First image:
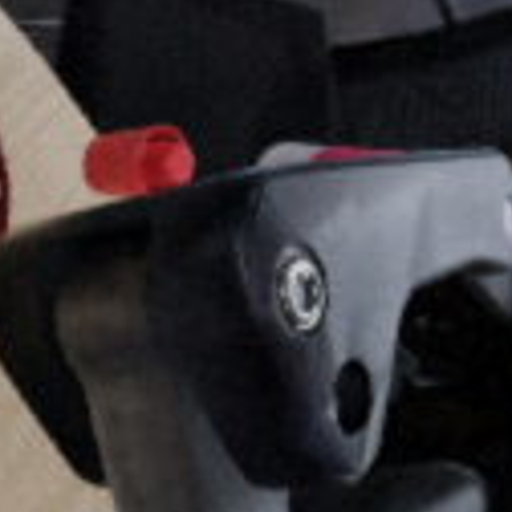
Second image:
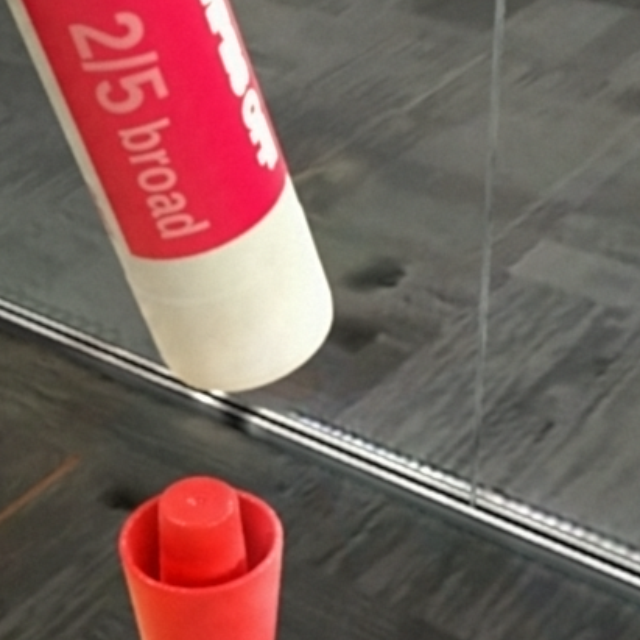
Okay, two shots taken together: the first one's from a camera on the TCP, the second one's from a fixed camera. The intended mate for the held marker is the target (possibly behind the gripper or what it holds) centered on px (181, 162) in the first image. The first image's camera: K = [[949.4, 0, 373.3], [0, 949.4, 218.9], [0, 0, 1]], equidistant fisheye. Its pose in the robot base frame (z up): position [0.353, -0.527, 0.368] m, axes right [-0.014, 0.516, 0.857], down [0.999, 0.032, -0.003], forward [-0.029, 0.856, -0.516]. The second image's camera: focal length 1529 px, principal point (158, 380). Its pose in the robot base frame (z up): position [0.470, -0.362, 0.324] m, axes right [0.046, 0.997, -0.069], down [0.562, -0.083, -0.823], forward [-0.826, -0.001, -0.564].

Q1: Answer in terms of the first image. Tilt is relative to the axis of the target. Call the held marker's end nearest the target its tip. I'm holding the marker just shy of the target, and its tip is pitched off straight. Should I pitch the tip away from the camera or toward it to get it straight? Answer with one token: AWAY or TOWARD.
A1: TOWARD

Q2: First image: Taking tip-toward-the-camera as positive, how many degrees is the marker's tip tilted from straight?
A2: -16 degrees

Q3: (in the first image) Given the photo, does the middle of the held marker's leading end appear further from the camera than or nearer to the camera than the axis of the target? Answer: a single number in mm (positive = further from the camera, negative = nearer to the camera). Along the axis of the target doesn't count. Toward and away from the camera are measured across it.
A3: +5.7

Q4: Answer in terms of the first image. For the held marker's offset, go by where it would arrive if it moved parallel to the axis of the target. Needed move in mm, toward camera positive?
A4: 5.7 mm

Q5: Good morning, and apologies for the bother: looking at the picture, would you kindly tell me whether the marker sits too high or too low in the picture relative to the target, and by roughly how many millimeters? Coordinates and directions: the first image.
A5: Too low, by 5.8 mm

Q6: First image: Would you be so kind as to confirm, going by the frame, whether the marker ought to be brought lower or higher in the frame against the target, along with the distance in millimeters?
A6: Higher, 5.8 mm
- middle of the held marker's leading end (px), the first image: (282, 183)
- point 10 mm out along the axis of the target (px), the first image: (213, 161)
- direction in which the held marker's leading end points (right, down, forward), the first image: [-0.68, -0.10, 0.72]
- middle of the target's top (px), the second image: (197, 499)
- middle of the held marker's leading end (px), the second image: (248, 331)
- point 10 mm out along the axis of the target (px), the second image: (192, 429)
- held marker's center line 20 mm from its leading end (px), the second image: (187, 176)
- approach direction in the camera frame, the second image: [0.07, 0.82, 0.56]
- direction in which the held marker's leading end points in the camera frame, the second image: [0.32, 0.70, 0.63]
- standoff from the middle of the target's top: 25.5 mm
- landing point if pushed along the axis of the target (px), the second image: (256, 524)
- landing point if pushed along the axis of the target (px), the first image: (198, 185)
